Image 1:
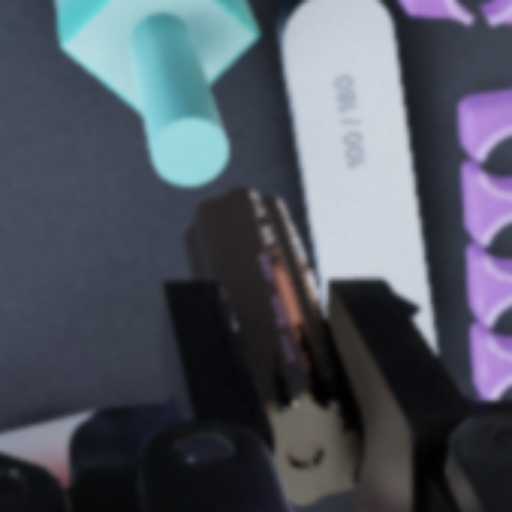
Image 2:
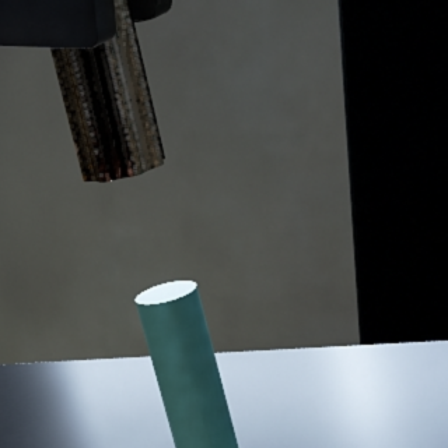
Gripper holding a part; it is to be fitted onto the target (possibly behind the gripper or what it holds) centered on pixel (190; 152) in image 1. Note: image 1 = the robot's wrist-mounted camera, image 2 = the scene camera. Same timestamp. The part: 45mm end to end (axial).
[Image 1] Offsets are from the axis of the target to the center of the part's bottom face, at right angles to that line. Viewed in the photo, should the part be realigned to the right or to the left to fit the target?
Left
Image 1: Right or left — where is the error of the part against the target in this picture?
Right
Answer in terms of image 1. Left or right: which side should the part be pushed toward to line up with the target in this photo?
left
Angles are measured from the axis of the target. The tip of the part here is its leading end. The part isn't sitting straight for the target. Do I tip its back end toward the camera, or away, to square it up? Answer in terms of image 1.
Away
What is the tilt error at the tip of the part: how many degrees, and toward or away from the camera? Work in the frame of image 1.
2° away from the camera
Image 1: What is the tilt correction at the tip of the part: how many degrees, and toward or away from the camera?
2° toward the camera
